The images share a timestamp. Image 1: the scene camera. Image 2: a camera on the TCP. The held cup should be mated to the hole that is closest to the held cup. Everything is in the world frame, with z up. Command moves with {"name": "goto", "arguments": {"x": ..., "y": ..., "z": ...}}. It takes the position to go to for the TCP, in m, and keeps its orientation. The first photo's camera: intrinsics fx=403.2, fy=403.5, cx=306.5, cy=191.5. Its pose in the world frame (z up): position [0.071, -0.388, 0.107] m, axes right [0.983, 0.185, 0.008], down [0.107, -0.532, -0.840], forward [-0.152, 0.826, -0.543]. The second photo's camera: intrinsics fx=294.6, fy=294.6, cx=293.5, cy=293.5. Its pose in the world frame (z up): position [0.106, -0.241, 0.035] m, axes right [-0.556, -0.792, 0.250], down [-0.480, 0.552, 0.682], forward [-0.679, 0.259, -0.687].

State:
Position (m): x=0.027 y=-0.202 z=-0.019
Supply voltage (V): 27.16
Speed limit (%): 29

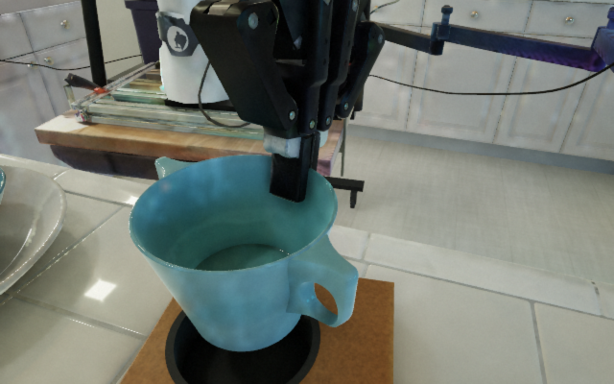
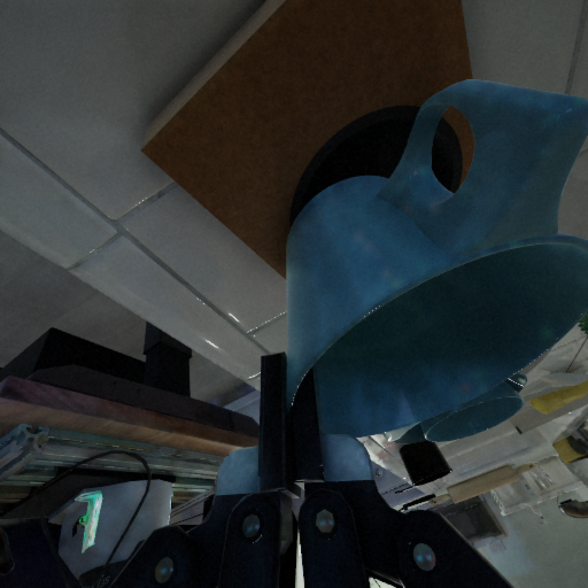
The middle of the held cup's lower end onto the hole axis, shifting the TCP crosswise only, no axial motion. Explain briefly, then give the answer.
Now at x=0.027 y=-0.202 z=-0.019
Move by x=0.003 y=-0.018 z=0.000
x: 0.027 + 0.003 = 0.030
y: -0.202 - 0.018 = -0.220
z: -0.019 + 0.000 = -0.019
Answer: {"name": "goto", "arguments": {"x": 0.030, "y": -0.220, "z": -0.019}}
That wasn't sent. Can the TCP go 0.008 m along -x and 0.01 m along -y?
{"name": "goto", "arguments": {"x": 0.019, "y": -0.212, "z": -0.019}}
